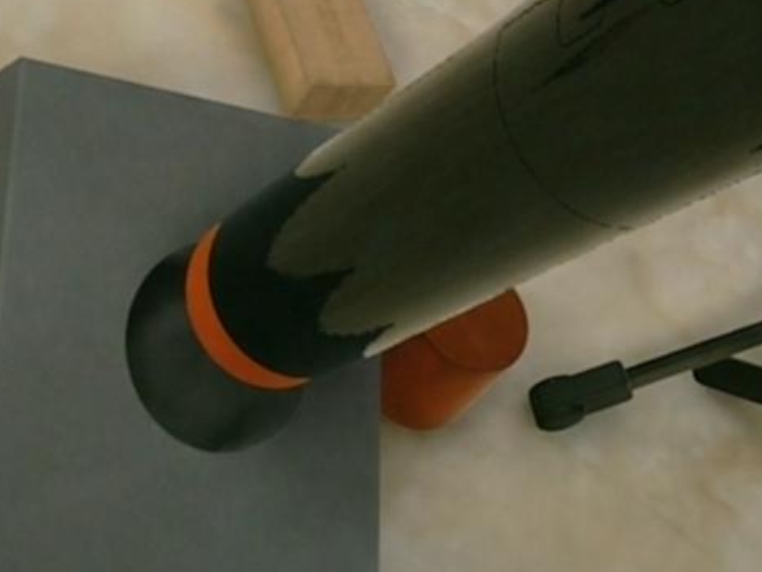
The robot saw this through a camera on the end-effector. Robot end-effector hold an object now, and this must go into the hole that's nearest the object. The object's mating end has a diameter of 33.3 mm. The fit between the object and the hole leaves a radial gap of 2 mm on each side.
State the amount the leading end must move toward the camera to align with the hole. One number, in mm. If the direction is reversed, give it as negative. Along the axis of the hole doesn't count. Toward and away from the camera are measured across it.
3.3
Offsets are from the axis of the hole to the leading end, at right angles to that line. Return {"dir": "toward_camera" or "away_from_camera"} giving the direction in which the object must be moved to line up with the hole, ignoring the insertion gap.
{"dir": "toward_camera"}
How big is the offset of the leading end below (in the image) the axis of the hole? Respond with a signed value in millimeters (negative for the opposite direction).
-4.7
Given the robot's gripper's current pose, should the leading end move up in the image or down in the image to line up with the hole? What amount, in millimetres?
4.7 mm down
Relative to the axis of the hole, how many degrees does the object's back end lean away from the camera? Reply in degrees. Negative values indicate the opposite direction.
-0.7
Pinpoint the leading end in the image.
[265, 300]
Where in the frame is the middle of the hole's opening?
[222, 345]
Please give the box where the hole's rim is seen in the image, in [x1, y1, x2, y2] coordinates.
[125, 242, 311, 453]
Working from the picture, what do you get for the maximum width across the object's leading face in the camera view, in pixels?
179
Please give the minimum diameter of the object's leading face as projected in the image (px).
153
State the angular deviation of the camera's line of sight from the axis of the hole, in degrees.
32.6
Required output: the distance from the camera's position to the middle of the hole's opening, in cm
30.6 cm
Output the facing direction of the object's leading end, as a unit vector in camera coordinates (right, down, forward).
[-0.64, 0.41, 0.65]
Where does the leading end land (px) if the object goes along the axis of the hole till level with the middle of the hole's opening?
[228, 314]
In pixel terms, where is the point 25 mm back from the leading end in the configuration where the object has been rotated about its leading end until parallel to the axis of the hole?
[349, 269]
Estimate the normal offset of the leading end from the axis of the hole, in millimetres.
5.8
